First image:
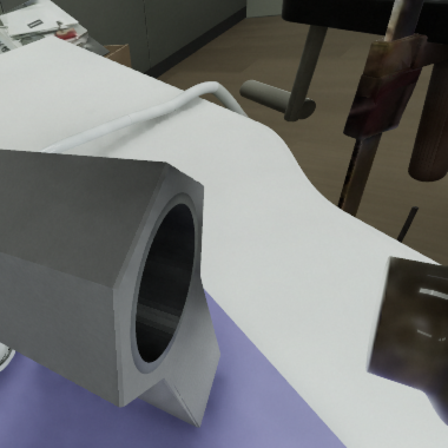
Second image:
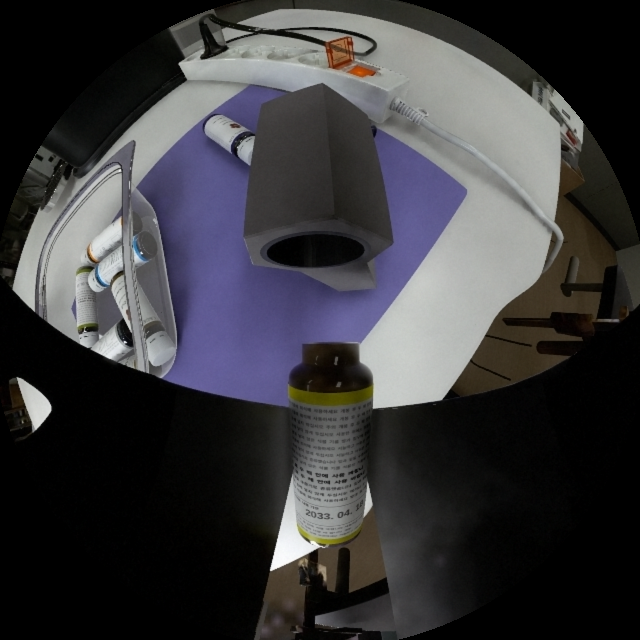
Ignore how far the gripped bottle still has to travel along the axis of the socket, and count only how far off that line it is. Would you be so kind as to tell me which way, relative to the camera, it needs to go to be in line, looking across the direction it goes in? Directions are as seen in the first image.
Toward the camera
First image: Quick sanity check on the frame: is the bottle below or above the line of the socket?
Above
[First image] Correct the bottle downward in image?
Yes
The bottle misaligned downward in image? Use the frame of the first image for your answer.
No
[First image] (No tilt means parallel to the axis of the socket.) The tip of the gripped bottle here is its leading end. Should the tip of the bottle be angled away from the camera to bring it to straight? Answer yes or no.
no
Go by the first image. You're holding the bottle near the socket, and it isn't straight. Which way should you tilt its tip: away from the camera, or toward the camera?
toward
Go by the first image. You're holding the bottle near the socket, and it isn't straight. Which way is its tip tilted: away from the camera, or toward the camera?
away
